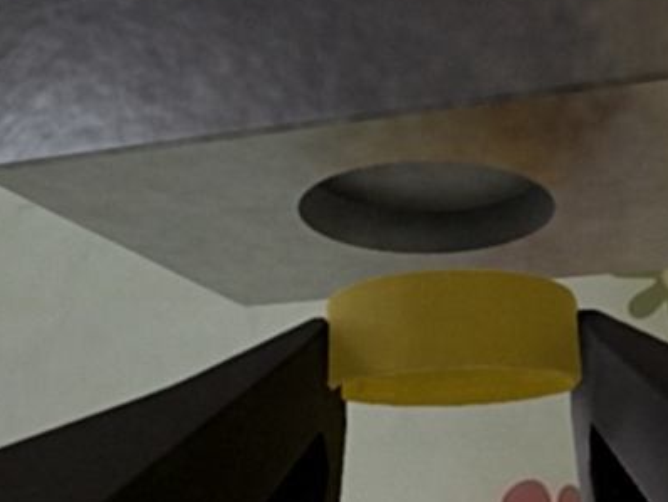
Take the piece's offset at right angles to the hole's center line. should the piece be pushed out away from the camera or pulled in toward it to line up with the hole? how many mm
pulled in toward the camera, 1.8 mm
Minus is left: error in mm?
2.6 mm
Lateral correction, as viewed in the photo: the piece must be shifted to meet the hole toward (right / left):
Left
